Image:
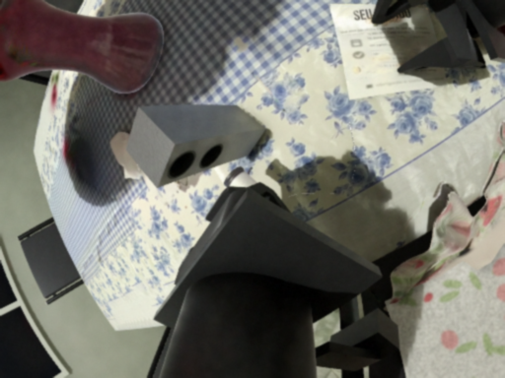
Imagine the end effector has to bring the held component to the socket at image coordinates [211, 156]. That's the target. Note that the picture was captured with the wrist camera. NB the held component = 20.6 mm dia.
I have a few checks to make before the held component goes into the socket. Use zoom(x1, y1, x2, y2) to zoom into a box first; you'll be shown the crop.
zoom(150, 130, 250, 230)
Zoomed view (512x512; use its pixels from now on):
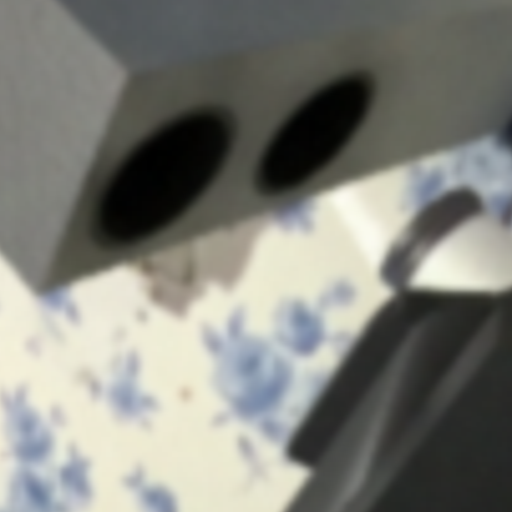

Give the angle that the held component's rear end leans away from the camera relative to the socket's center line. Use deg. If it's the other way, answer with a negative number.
-1

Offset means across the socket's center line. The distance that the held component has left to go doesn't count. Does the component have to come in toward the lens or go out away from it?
in

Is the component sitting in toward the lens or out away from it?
out
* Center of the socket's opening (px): (316, 134)
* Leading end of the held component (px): (424, 234)
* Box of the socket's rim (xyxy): [262, 79, 367, 187]
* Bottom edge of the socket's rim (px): (267, 186)
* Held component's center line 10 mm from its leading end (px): (469, 275)
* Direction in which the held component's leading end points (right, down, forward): [-0.72, -0.67, 0.20]
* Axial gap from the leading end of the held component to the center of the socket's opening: 20 mm
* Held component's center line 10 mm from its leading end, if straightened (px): (469, 276)
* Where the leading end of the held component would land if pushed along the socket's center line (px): (338, 153)
